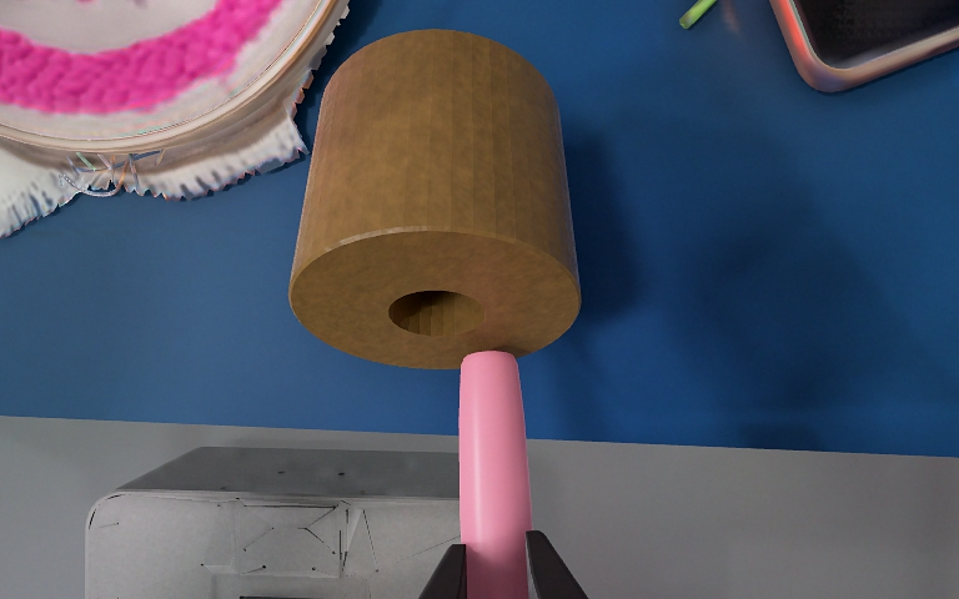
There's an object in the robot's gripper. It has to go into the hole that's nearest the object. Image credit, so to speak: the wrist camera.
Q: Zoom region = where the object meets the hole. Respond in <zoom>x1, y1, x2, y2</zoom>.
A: <zoom>200, 109, 690, 599</zoom>
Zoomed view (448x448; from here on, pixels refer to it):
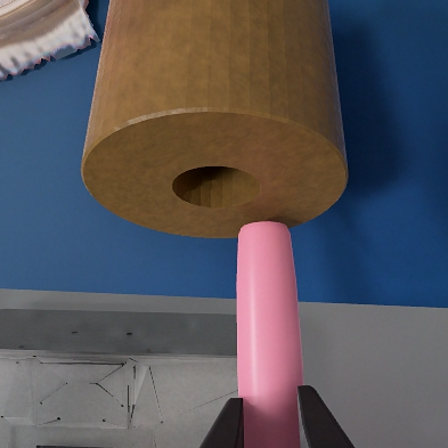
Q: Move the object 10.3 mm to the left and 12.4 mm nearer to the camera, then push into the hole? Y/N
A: No. Swing the object's tail end 8° nearer to the camera, pivoting on its leading end. Then make that move, and slide it straight in.
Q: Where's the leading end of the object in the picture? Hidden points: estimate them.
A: (263, 228)
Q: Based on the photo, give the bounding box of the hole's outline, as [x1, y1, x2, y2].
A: [171, 166, 260, 207]
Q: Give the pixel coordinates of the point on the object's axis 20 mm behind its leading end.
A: (267, 318)
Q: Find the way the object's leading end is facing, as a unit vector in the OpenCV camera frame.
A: [-0.04, -0.93, 0.37]
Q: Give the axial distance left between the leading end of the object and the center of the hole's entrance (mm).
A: 3.7
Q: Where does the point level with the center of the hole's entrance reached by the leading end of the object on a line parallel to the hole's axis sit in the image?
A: (263, 213)
